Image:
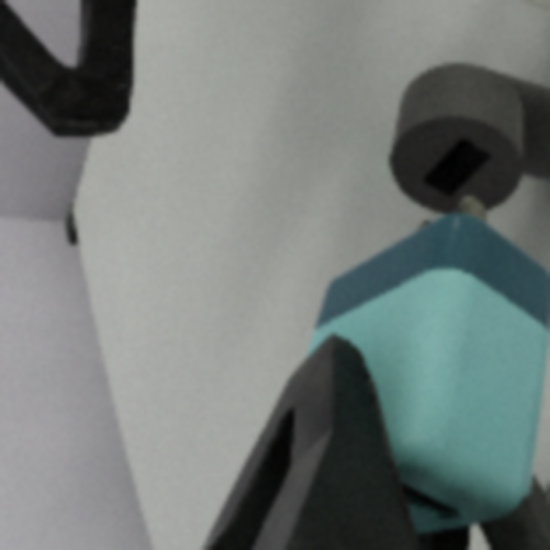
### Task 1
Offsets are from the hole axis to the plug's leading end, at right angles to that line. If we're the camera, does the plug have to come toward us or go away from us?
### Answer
away from us
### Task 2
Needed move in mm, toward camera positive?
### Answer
-9.8 mm
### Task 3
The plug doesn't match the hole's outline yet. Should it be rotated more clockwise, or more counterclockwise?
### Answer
It should be rotated more counterclockwise.
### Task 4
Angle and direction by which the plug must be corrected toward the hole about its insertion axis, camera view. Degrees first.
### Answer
9° counterclockwise
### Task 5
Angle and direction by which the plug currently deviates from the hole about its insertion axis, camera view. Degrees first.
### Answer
9° clockwise
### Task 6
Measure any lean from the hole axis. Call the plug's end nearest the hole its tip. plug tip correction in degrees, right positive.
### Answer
-5
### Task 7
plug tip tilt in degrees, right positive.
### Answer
5
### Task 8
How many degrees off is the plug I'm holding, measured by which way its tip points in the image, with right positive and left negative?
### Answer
5°
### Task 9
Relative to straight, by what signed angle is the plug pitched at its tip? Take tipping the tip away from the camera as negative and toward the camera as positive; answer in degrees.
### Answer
+6°
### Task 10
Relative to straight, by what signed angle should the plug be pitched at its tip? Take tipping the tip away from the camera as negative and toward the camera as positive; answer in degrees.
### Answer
-6°
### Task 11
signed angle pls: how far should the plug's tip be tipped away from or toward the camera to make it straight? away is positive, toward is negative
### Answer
+6°
